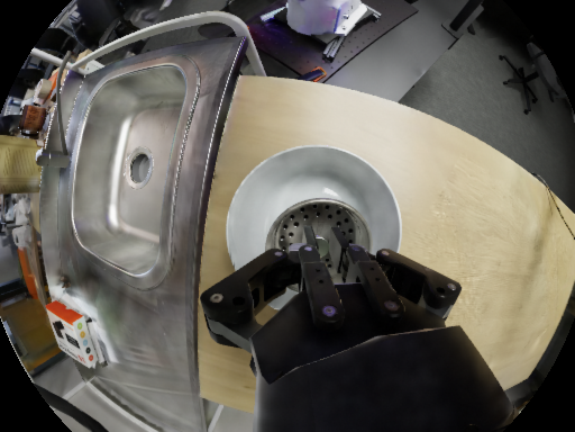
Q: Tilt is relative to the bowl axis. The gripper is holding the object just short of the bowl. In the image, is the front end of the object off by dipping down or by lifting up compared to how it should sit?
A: up
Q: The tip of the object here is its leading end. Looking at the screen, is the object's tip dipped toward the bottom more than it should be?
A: No
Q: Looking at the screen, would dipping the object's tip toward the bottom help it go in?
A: Yes
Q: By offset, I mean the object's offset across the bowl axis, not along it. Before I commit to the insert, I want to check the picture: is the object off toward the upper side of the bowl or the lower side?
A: It's off toward the upper side in the picture.
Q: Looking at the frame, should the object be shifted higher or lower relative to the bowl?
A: Lower
